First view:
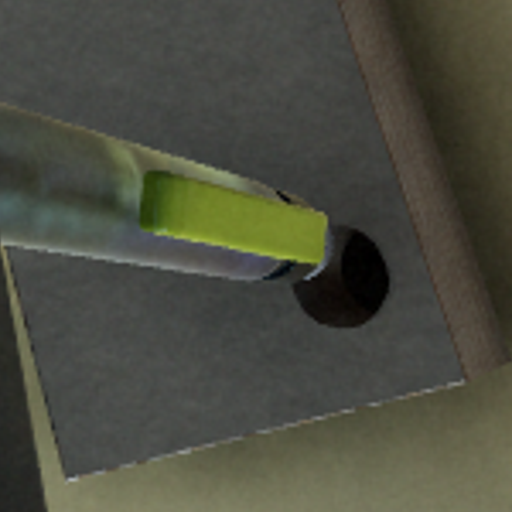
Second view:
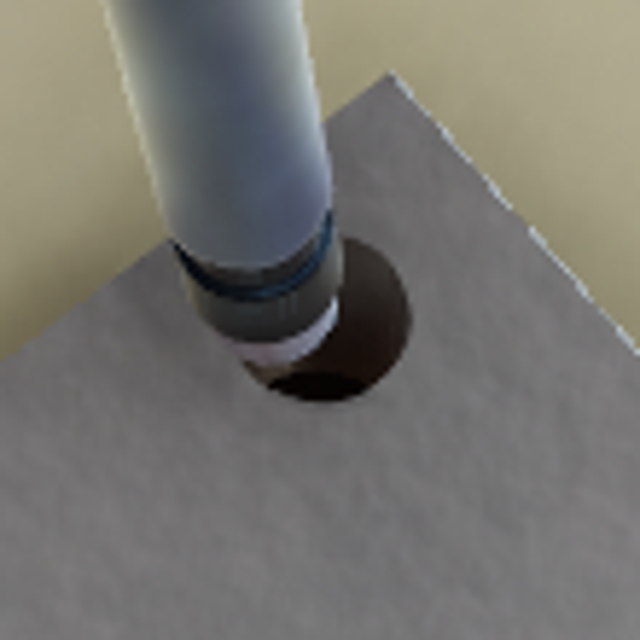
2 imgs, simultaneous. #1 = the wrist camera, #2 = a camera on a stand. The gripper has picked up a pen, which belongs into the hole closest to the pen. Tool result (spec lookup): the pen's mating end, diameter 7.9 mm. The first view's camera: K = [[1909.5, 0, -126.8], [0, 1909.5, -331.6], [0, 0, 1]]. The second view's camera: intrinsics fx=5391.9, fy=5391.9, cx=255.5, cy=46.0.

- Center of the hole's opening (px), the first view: (338, 276)
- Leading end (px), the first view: (298, 242)
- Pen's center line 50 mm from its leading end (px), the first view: (98, 196)
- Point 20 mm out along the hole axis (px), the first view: (281, 285)
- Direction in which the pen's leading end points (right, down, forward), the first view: [0.45, 0.31, 0.84]
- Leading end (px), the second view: (271, 304)
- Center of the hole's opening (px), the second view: (319, 316)
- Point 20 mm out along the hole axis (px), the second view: (322, 165)
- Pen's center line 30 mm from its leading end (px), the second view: (221, 86)
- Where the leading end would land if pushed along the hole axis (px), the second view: (271, 363)
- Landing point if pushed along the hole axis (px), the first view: (321, 240)
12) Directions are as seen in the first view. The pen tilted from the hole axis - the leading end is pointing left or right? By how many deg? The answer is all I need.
Right, 1°
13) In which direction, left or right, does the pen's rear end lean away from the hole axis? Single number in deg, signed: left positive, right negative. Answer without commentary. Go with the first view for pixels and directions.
1
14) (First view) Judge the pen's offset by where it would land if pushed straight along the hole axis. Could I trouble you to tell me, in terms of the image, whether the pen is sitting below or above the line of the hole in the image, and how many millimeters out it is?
Above, 3.2 mm
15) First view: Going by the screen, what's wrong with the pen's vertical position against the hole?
It's high
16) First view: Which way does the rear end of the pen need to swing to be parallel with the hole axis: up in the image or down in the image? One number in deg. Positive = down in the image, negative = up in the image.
5
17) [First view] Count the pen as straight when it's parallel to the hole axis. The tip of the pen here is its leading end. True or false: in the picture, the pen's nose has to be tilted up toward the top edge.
True
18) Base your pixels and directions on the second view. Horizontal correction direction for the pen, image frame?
right
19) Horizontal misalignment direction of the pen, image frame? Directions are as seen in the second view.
left
